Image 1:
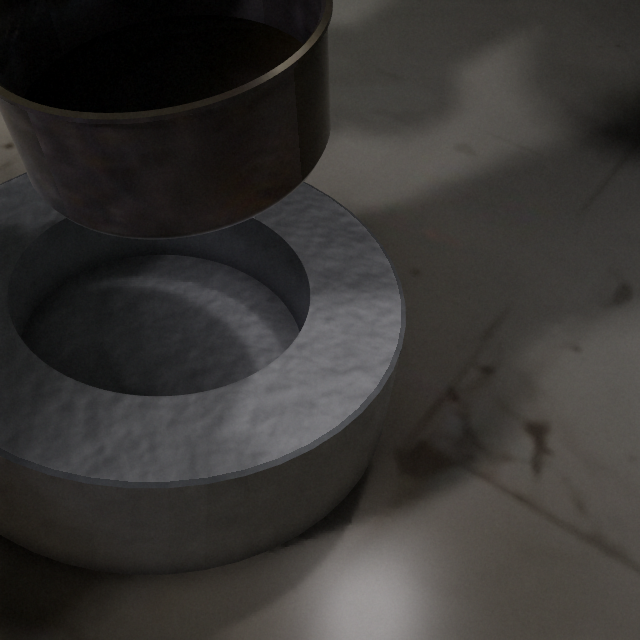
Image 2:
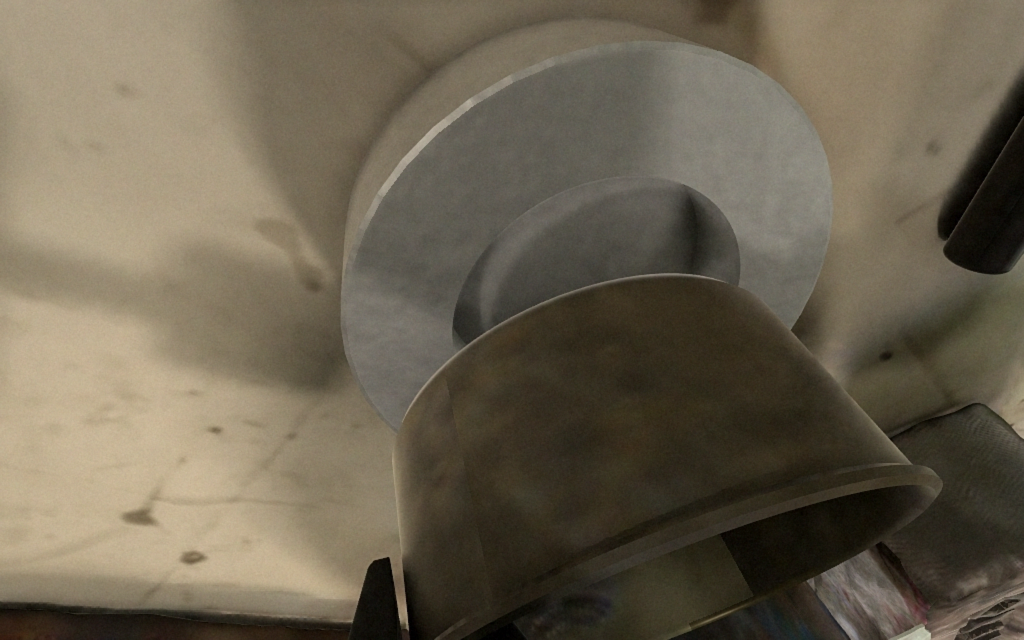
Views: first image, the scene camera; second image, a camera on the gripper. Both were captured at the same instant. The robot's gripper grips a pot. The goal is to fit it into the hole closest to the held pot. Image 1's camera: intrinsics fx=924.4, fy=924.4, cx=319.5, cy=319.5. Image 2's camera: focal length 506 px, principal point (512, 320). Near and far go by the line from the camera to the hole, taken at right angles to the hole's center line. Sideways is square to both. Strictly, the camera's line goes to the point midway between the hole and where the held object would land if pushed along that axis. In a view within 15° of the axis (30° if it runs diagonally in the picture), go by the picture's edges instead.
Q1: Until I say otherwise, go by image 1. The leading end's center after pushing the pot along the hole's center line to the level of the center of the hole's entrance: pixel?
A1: (181, 244)
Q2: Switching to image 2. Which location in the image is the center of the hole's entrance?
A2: (600, 320)
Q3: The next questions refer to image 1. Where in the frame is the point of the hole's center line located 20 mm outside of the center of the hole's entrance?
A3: (161, 227)
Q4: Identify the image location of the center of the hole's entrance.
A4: (162, 285)
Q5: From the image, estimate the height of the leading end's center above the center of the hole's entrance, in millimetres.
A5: 35
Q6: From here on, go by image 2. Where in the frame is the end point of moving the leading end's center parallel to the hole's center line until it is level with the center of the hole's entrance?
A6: (540, 311)
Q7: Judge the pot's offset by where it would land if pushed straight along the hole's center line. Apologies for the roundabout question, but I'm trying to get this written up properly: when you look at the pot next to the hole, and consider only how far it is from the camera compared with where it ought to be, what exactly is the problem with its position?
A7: It's too close to the camera
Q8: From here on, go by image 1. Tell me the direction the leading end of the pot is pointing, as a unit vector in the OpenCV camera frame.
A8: [0.07, 0.67, 0.74]
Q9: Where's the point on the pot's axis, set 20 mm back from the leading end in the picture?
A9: (167, 77)
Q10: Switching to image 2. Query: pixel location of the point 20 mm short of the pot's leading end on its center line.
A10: (624, 499)
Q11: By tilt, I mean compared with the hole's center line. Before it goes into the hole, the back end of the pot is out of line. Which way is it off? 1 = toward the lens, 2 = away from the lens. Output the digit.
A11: 2
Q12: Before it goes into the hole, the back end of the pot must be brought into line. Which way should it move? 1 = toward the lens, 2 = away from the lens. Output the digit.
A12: 1
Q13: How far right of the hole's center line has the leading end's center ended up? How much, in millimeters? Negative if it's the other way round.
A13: -13
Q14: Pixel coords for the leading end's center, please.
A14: (585, 409)
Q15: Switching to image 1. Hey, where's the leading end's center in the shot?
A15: (181, 142)
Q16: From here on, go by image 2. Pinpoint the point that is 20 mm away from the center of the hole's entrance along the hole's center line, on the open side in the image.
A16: (630, 368)
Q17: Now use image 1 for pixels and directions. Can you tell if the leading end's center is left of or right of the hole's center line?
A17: Right
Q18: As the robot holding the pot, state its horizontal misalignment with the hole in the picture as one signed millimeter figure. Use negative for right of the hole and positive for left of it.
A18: -5 mm
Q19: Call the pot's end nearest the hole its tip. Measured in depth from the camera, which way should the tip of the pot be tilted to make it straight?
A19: Toward the camera
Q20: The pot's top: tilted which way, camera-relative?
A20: Toward the camera.
